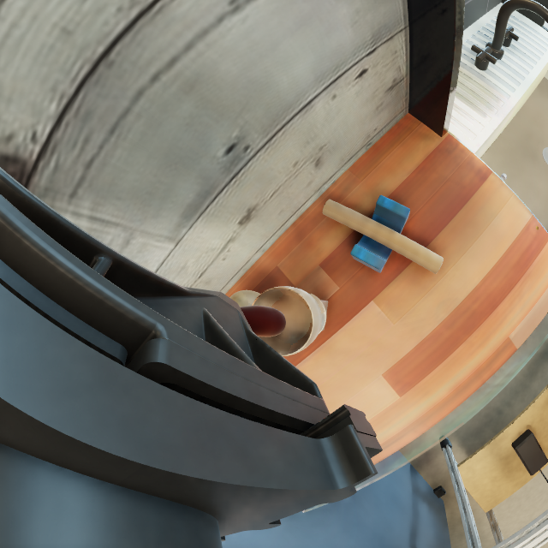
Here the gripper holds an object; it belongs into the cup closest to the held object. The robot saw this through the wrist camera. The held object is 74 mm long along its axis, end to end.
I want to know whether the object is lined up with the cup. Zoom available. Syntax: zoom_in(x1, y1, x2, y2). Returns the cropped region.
zoom_in(210, 260, 340, 390)
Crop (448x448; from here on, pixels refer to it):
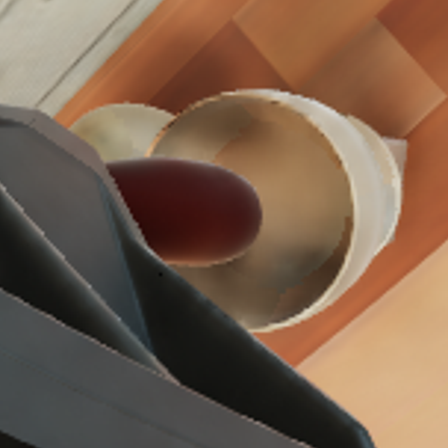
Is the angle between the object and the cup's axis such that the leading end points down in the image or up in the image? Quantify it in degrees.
9.5° down
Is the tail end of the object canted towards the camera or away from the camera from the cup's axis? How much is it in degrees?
5.3° away
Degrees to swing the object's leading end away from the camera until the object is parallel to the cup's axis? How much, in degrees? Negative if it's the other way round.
5.3
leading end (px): x=224, y=216
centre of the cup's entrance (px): x=239, y=213
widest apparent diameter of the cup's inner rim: 230 px
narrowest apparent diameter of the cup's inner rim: 212 px
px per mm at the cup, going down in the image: 5.2
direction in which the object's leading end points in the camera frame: [0.49, 0.20, 0.85]
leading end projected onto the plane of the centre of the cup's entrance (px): x=229, y=215
